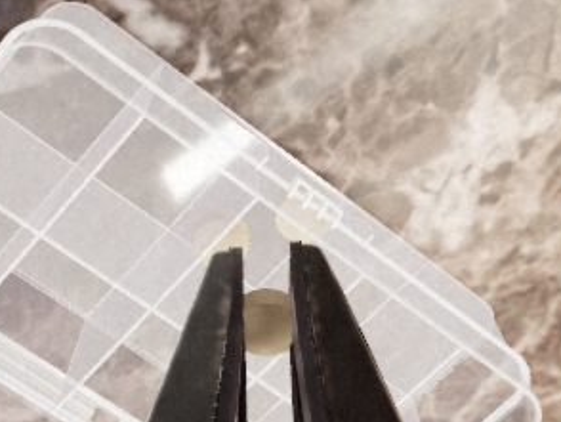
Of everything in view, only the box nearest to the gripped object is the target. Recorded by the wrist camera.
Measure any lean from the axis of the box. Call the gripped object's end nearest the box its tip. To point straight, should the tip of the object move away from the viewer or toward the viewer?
away
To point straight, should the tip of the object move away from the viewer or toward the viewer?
away
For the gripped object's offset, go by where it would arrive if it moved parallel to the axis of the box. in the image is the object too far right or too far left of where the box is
too far right
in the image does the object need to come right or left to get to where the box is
left
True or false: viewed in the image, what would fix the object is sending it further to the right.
False
